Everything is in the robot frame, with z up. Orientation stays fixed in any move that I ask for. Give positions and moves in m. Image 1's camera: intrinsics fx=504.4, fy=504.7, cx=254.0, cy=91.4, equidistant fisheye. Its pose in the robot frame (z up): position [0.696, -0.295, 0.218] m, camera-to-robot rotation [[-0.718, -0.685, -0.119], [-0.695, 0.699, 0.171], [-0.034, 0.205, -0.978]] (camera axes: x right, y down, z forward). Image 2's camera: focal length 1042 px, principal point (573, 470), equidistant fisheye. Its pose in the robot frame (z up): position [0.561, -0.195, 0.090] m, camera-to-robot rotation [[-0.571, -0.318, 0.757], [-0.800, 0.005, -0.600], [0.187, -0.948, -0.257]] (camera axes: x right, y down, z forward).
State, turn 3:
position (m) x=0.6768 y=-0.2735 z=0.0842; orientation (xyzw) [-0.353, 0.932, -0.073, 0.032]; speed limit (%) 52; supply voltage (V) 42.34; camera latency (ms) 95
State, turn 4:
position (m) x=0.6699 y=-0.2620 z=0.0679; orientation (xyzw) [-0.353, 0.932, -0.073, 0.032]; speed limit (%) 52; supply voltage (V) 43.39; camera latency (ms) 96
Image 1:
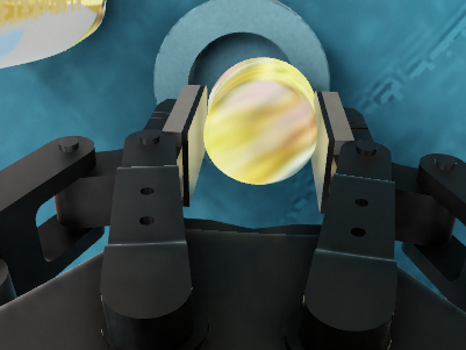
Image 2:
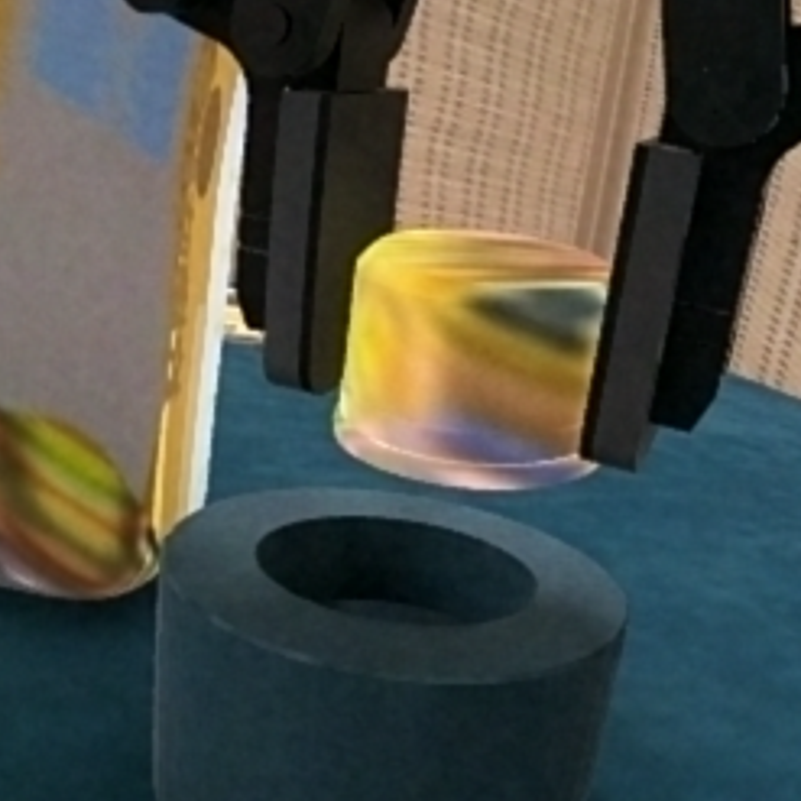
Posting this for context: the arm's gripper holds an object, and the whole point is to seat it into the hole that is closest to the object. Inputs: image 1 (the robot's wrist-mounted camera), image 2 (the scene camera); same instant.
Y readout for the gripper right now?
-0.2620

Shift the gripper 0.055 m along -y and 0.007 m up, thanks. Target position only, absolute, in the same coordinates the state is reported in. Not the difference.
x=0.6699 y=-0.3170 z=0.0749

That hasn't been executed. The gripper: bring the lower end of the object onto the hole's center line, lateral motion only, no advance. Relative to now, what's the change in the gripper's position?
x=0.0080 y=0.0033 z=0.0000

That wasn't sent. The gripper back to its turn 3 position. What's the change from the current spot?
x=0.0069 y=-0.0115 z=0.0163
